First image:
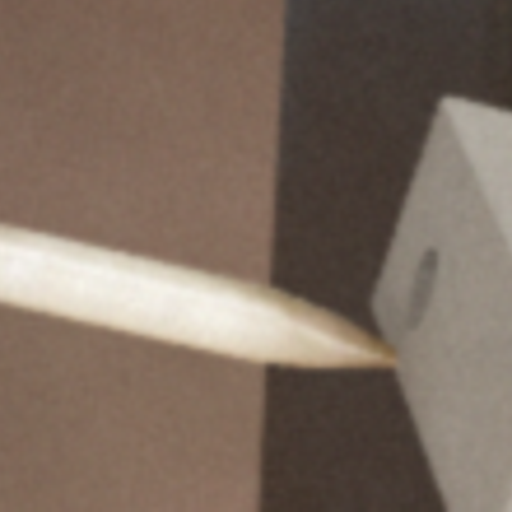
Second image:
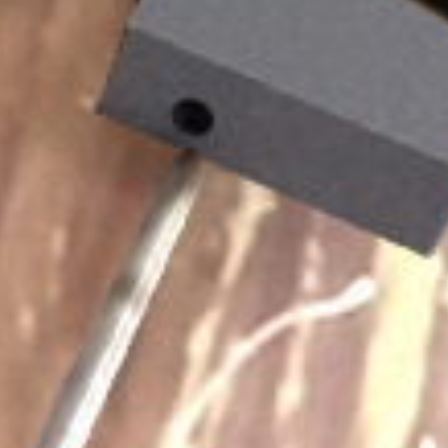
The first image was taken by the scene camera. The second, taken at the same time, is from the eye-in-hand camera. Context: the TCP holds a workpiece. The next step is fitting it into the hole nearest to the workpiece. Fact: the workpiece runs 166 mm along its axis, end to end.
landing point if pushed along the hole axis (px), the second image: [197, 146]

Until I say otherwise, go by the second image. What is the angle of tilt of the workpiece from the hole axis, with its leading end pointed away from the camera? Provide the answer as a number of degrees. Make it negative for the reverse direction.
-1
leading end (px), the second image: [195, 150]
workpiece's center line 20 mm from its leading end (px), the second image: [147, 251]
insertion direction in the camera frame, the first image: [0.92, 0.28, 0.27]

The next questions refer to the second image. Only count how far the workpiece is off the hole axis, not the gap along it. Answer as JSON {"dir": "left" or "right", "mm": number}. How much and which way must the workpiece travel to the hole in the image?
{"dir": "left", "mm": 2.2}
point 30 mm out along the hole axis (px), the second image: [118, 270]
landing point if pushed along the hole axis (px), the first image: [407, 358]
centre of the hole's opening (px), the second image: [192, 117]
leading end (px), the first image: [395, 355]
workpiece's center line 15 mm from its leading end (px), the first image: [176, 304]

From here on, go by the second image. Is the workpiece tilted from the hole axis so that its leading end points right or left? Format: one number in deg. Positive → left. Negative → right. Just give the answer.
0
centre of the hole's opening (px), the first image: [422, 288]

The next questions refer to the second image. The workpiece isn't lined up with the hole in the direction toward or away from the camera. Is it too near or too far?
Too far
